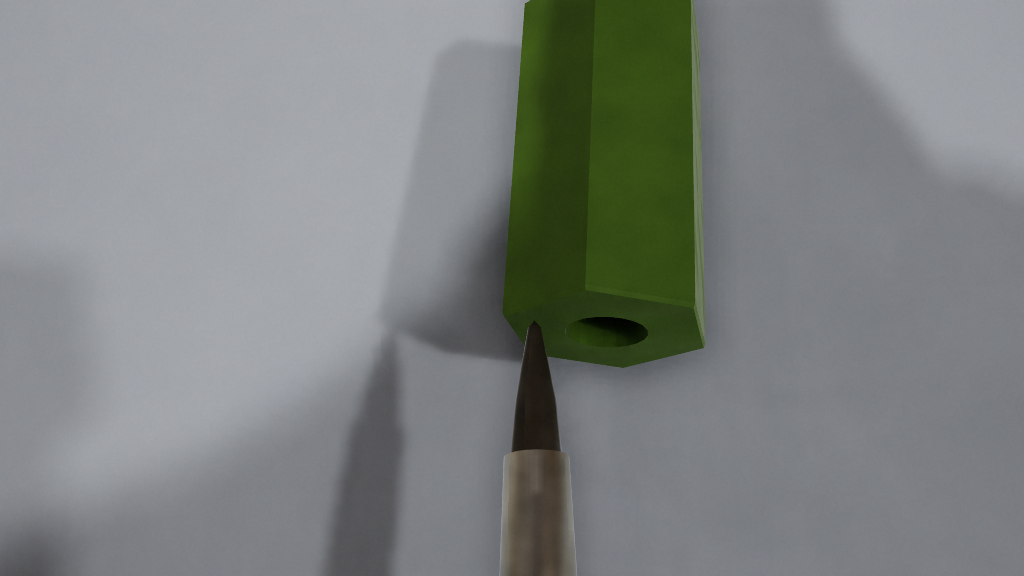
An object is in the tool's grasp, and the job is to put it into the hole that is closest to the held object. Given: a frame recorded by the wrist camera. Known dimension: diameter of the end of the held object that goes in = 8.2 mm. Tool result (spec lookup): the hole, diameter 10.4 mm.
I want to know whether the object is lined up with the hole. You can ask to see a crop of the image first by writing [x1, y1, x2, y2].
[280, 136, 720, 576]
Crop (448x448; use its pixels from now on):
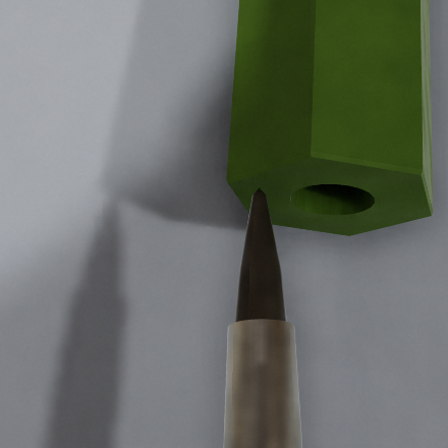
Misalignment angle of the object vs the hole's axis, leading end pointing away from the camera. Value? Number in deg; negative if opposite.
-1
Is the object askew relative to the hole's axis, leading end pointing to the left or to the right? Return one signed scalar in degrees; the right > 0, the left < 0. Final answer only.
-4
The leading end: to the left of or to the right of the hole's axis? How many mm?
left, 8.9 mm
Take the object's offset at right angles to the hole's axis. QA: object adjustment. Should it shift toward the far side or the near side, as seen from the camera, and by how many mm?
Far side, 6.1 mm
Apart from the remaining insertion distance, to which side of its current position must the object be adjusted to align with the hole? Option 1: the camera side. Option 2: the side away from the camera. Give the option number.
2
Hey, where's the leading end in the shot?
(259, 187)
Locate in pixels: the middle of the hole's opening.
(332, 200)
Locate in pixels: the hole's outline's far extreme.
(330, 215)
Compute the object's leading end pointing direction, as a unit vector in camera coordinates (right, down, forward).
[0.00, -0.92, 0.39]
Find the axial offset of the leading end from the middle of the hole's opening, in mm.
1.2 mm
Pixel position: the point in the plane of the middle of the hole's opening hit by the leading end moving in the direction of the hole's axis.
(259, 178)
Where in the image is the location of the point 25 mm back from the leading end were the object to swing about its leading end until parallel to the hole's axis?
(246, 400)
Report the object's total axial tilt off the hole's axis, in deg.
4 degrees
